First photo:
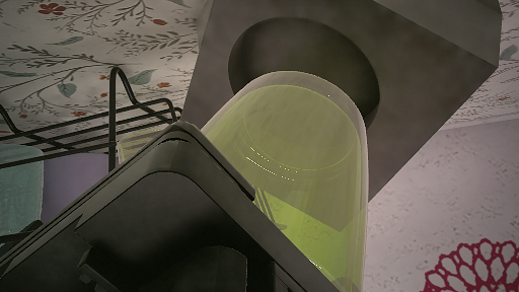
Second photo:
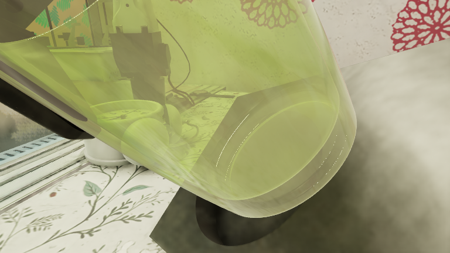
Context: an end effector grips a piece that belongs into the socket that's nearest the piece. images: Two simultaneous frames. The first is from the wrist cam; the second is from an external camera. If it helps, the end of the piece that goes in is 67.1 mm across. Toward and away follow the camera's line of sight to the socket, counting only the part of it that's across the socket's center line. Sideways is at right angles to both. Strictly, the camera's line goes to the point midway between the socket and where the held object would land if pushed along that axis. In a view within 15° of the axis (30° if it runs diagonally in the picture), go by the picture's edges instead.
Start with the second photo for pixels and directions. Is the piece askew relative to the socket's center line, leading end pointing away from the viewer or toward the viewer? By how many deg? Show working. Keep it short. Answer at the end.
If it were straight, the piece would be seen about 52° from end-on
It's seen about 57° from end-on
Its back end leans 57 - 52 = 5° away from the viewer, so its leading end points toward the viewer
Final answer: toward, 5°
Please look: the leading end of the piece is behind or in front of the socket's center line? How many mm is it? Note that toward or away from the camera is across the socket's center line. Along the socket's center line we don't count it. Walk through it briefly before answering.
The second photo: leading end at x=280, y=149, socket at x=249, y=167
The first photo: leading end at x=298, y=126, socket at x=300, y=88
Let g be the gap along the axis, d the offset away from the second photo's camera, and s the offset downward in the second photo
s ≈ -14.8 mm
In the second photo it looks -4.3 mm out along the axis: 0.81 g + 0.58 d + 0.05 s = -4.3
In the first photo it looks 15.4 mm out along the axis: 0.65 g - 0.67 d - 0.36 s = 15.4
Solving: g = 3.8 mm, d = -11.4 mm
Final answer: in front, 11.4 mm
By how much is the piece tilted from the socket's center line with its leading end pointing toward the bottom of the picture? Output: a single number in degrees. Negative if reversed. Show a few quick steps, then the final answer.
Leading end at x=280, y=149
50 mm back along its center line: x=192, y=55
If it were straight, that would be at x=192, y=57
The difference has a component of 2.3 px toward the top of the picture
At about 3.07 px/mm, that's 2.3 / 3.07 = 0.7 mm
Its back end leans asin(0.7 / 50) = 1° that way, so its leading end points toward the bottom of the picture
Final answer: 1
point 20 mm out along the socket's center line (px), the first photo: x=284, y=117
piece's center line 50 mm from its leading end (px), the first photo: x=266, y=206
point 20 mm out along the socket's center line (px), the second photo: x=220, y=141
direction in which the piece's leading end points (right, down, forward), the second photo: [0.67, 0.66, 0.35]
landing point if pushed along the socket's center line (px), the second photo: x=285, y=154
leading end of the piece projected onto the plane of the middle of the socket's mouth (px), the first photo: x=301, y=121
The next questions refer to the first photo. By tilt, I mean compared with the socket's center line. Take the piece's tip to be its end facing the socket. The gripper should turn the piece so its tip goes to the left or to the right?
So the tip goes to the right.
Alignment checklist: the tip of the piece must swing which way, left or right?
right
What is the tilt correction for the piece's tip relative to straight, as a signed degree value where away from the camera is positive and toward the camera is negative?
-3°
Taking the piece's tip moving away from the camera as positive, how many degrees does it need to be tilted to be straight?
-3°
